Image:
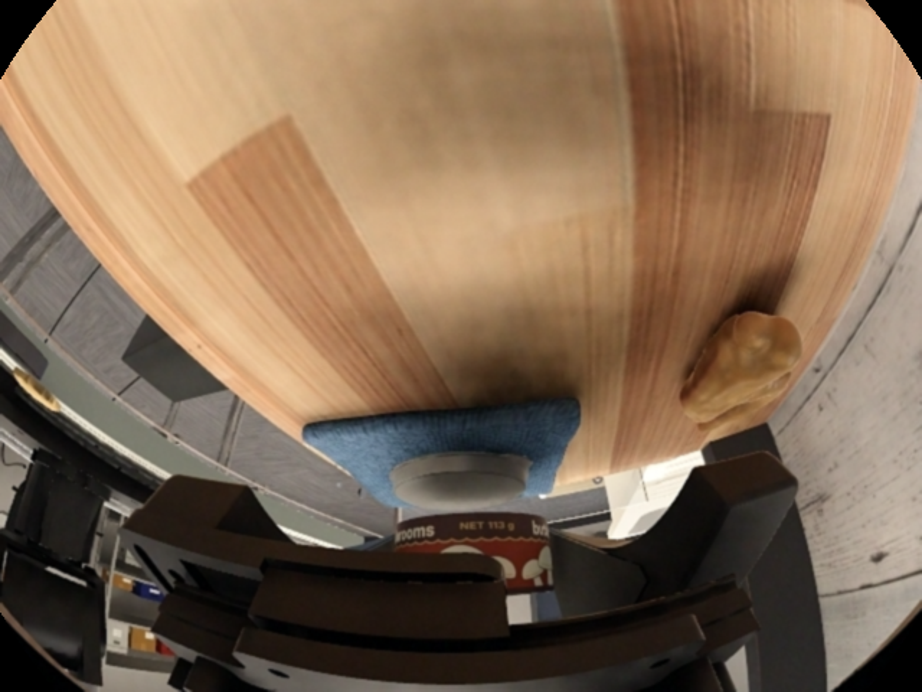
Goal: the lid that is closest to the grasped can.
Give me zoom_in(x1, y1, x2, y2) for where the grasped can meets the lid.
zoom_in(350, 390, 620, 660)
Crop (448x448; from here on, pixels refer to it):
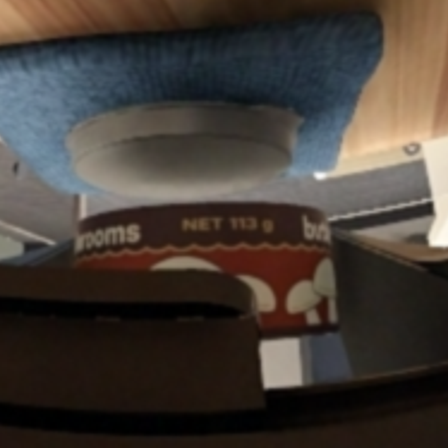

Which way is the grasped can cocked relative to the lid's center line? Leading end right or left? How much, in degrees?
1° right

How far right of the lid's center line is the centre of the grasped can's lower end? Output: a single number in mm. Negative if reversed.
5

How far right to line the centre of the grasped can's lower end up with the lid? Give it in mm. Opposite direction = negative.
-5

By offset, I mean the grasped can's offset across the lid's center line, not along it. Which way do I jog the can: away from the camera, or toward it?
away

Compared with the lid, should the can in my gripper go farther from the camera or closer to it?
It should go farther from the camera.

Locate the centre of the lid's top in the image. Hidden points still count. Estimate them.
x=182, y=172

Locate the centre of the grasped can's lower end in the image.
x=202, y=230

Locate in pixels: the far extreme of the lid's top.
x=184, y=199

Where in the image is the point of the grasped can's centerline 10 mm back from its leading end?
x=203, y=267

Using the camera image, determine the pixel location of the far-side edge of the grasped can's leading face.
x=201, y=249

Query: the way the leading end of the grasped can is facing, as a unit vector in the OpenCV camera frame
[-0.02, -0.77, 0.64]

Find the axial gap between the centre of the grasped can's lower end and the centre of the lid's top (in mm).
19

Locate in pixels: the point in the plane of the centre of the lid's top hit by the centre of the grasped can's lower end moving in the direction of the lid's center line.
x=199, y=164

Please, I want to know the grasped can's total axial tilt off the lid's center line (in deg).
1
